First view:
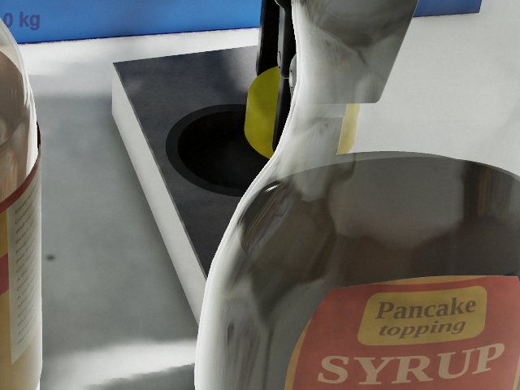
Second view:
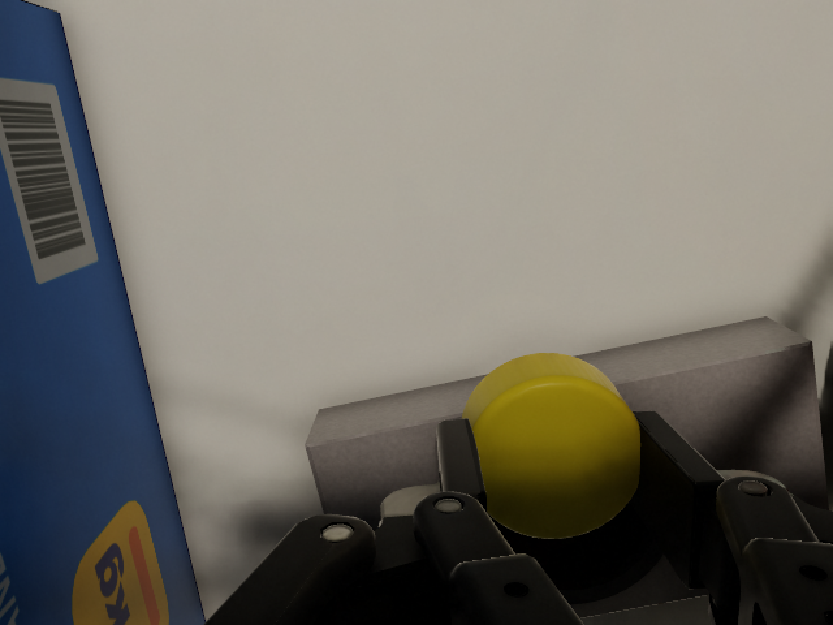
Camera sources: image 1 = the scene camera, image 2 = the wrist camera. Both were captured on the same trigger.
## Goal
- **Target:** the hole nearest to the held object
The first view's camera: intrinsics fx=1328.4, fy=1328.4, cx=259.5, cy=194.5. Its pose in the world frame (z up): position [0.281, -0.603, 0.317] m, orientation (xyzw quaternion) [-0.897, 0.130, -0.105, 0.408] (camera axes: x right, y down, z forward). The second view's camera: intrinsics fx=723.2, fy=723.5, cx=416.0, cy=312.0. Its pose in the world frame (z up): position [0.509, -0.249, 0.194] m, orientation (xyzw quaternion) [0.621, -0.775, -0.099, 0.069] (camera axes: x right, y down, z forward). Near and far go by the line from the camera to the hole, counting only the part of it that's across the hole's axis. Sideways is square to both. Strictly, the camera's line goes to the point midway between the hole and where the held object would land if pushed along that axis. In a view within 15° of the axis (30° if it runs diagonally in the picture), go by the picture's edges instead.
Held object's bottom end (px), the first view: (300, 131)
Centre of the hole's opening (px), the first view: (240, 148)
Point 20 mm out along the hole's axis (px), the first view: (244, 102)
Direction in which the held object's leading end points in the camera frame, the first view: [-0.05, 0.76, 0.64]
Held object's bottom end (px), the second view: (543, 431)
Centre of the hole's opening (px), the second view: (572, 512)
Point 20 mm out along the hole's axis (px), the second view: (589, 558)
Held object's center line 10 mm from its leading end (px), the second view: (549, 449)
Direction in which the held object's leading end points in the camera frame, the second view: [0.02, -0.27, 0.96]
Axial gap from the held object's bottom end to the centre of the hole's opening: 1.0 mm
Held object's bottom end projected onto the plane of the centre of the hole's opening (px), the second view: (542, 429)
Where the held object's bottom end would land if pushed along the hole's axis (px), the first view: (299, 134)
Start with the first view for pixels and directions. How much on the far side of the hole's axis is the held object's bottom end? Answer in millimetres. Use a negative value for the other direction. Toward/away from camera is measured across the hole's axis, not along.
12.1
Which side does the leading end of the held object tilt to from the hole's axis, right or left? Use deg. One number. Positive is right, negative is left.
2
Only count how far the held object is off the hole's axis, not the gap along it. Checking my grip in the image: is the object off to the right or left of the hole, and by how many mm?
Right, 20.3 mm
